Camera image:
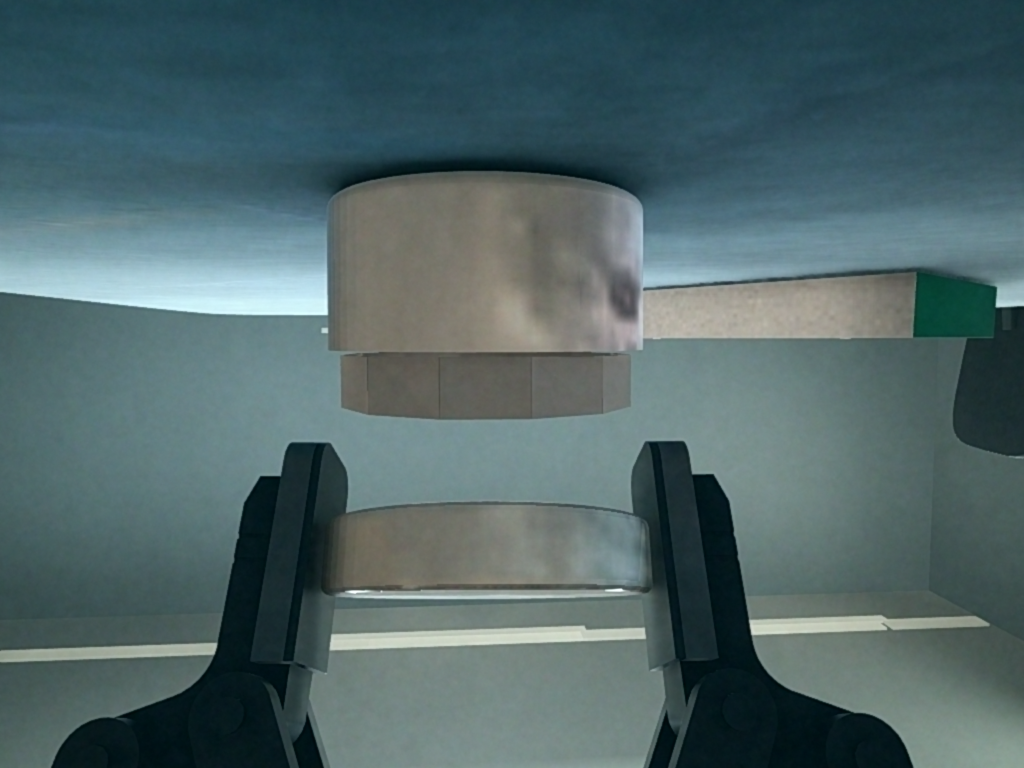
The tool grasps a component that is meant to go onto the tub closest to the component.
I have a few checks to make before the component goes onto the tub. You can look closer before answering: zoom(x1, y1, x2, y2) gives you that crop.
zoom(110, 178, 700, 768)
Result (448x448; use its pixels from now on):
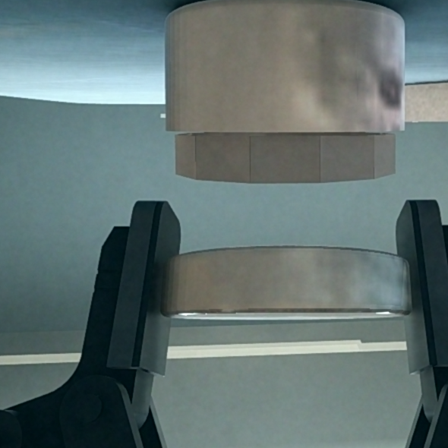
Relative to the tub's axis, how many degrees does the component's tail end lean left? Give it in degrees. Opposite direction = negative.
0
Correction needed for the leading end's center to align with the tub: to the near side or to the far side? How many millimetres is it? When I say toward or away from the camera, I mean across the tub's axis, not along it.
Can't tell exactly from this view: probably between 7 mm to the near side and 4 mm to the far side. A closer look or another angle would help.
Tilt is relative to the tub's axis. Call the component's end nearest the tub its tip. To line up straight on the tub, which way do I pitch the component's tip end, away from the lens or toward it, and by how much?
Toward the lens, 22°
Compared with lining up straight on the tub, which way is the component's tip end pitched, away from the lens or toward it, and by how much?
Away from the lens, 22°
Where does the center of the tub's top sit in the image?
x=286, y=171
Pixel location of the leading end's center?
x=287, y=263
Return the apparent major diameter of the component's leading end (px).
244
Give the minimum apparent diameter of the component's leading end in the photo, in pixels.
32
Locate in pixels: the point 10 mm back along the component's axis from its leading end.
x=287, y=305
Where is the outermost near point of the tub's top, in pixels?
x=286, y=183
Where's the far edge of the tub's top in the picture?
x=286, y=162
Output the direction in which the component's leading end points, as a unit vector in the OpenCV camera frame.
[-0.01, -0.95, 0.32]
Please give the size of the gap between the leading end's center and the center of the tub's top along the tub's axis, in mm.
22
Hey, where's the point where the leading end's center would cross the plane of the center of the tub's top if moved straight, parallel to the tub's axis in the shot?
x=286, y=171
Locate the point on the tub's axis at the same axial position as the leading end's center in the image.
x=286, y=262
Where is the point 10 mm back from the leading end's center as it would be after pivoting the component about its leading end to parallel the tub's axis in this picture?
x=287, y=303
